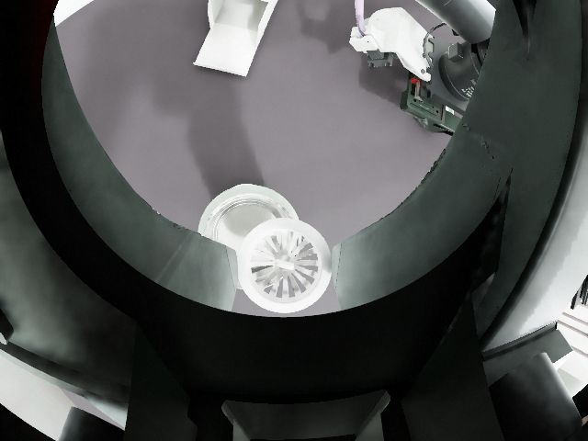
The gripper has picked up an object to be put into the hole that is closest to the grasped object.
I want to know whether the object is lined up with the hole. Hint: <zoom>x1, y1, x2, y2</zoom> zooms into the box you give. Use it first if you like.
<zoom>110, 90, 400, 380</zoom>
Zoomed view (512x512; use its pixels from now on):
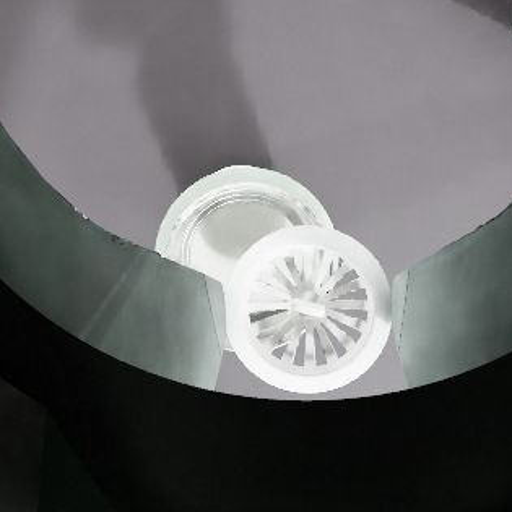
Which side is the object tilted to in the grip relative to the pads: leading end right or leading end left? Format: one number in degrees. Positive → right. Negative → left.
0
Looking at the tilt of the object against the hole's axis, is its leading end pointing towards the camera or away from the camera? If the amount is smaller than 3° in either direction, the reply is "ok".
away
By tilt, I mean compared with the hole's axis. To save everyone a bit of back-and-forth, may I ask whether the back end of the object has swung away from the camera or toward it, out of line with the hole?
Toward
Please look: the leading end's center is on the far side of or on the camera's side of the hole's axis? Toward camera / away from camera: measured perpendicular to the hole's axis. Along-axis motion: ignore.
far side
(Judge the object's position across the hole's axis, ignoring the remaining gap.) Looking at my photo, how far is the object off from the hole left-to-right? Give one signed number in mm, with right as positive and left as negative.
+13.2 mm
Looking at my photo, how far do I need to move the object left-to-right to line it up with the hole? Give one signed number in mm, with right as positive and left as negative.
-13.2 mm
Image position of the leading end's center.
[308, 304]
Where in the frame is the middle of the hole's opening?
[248, 273]
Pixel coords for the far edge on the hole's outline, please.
[275, 345]
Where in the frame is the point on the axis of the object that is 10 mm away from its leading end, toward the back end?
[308, 308]
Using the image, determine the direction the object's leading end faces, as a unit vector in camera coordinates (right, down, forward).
[-0.01, 0.07, 1.00]
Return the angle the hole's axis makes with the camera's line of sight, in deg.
14
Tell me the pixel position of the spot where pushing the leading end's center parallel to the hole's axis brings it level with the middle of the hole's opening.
[305, 298]
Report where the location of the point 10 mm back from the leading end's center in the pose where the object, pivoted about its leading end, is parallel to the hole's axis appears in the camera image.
[315, 316]
